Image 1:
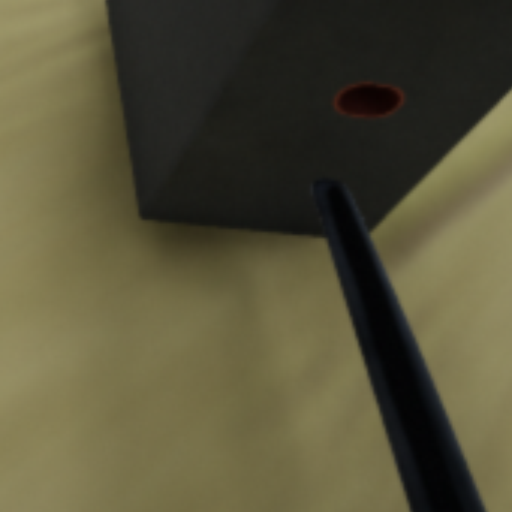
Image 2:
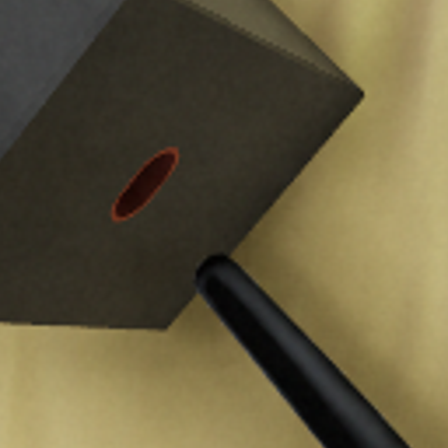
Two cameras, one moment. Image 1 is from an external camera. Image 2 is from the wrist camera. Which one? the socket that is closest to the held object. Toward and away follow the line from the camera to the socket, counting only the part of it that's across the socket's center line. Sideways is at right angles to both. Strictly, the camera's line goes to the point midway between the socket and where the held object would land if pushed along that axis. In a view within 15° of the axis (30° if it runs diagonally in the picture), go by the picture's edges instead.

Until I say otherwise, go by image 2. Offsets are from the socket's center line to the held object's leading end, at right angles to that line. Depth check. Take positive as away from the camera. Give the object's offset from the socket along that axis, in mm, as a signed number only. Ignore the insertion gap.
+7.8
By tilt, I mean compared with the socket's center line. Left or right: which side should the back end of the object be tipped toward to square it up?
Right
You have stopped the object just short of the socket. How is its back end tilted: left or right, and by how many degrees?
Left, 3°
